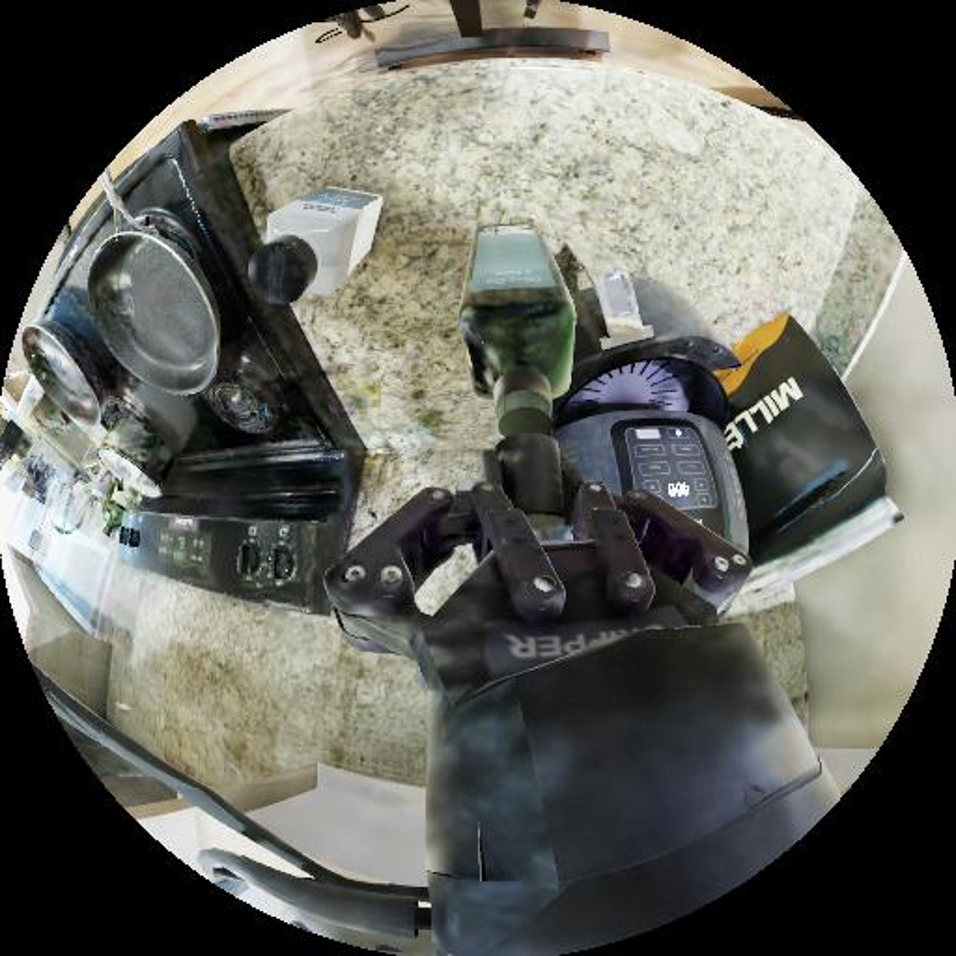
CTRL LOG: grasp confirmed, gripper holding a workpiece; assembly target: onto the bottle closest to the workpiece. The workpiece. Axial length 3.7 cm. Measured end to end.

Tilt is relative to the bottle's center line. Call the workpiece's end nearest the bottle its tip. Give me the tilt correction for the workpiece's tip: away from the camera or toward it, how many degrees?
Away from the camera, 11°
